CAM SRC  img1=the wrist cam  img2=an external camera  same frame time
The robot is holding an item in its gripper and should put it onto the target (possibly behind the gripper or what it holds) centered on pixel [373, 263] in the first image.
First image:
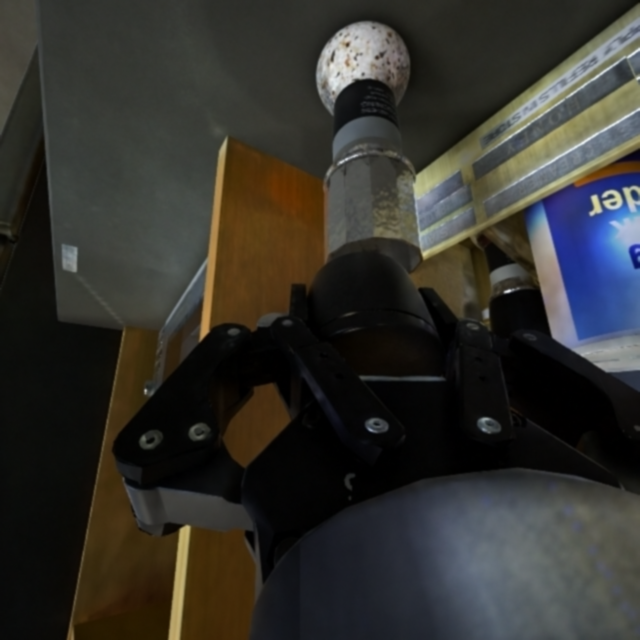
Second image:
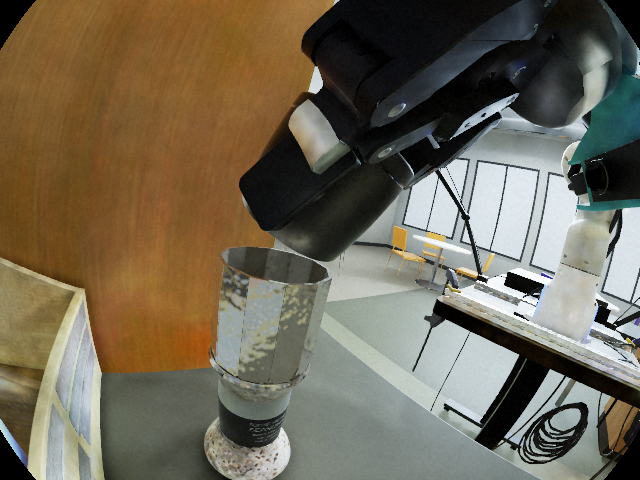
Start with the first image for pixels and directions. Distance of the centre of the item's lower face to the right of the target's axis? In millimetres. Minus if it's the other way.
-8.1

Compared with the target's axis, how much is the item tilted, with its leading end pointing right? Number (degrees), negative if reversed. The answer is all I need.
-5

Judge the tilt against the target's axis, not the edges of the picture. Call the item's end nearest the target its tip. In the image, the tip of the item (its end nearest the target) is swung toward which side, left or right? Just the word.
left

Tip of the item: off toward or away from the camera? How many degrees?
Away, 25°

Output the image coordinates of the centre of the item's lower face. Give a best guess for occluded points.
(359, 293)

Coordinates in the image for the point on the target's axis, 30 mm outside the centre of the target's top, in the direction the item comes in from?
(377, 318)

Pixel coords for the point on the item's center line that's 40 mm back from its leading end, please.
(369, 355)

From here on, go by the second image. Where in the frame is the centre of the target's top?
(276, 261)

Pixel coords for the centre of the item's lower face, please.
(290, 223)

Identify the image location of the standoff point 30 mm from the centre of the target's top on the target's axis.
(289, 193)

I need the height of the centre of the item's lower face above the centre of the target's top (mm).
16.4 mm

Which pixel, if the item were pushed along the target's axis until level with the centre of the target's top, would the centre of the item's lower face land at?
(283, 258)

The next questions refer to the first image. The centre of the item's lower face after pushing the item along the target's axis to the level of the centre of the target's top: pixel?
(357, 264)
